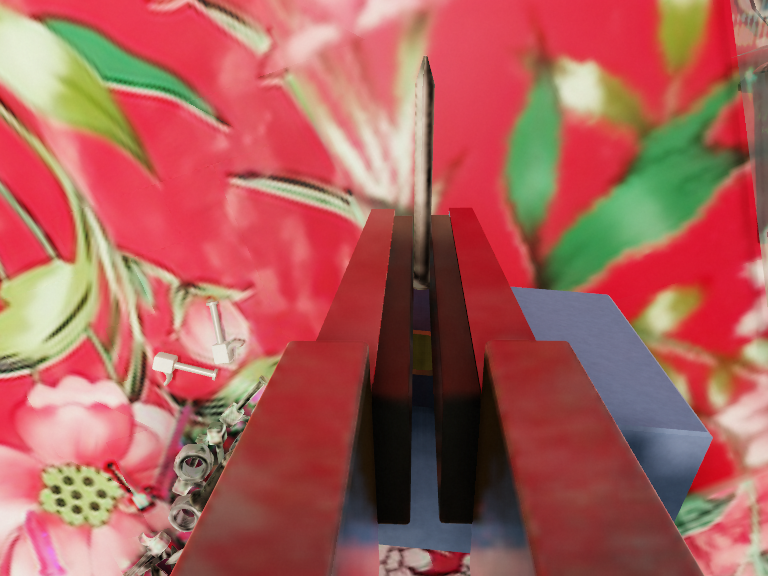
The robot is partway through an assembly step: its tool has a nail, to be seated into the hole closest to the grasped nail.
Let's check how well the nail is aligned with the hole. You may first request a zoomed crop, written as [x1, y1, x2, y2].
[180, 10, 570, 400]
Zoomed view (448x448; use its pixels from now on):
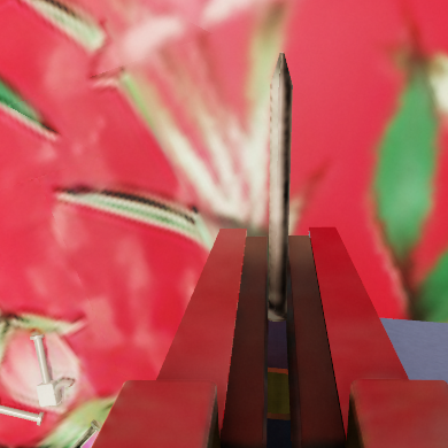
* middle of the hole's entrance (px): (274, 391)
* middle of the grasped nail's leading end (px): (277, 314)
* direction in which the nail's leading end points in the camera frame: [0.02, 0.84, 0.54]
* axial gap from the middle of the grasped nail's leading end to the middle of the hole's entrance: 7.9 mm
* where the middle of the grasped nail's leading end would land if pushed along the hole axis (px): (272, 360)
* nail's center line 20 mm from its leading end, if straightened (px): (292, 174)
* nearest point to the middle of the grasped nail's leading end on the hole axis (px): (280, 341)
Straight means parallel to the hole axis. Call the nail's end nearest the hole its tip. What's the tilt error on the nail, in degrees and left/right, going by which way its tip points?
4° right
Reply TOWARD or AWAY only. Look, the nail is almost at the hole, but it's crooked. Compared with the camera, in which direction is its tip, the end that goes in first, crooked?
AWAY
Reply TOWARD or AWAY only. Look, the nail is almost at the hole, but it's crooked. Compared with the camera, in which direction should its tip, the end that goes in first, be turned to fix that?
TOWARD
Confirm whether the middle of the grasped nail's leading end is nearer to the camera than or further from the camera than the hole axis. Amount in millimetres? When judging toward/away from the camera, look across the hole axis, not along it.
further, 8.2 mm
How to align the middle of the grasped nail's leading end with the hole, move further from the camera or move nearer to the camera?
nearer
